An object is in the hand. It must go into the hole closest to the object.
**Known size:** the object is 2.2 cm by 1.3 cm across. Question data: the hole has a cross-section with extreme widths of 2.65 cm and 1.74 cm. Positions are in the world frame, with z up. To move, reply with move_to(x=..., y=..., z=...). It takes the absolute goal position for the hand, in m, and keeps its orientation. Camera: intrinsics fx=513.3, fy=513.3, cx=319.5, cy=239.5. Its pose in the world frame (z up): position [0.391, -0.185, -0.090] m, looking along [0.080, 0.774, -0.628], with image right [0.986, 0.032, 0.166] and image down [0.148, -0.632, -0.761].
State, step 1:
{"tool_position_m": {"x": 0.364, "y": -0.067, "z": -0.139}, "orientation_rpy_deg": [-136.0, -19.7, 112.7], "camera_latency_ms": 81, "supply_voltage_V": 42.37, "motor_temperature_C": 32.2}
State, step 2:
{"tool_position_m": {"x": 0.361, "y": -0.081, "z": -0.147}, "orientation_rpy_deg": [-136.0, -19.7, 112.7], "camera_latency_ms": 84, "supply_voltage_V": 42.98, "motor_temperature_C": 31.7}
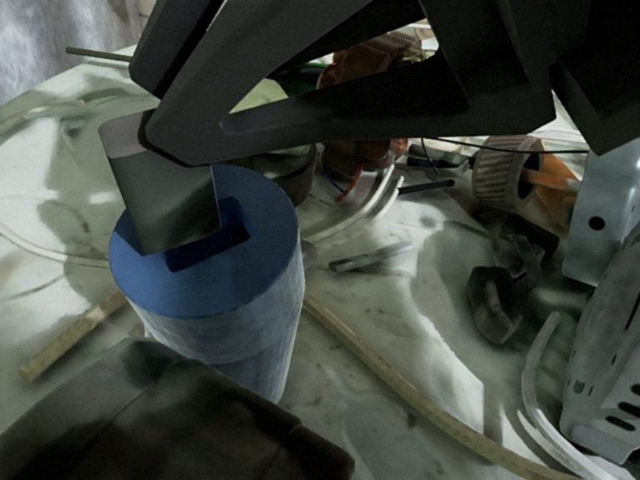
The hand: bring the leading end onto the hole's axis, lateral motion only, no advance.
move_to(x=0.367, y=-0.081, z=-0.146)
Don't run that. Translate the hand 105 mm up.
move_to(x=0.361, y=-0.081, z=-0.042)
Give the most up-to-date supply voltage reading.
42.98 V
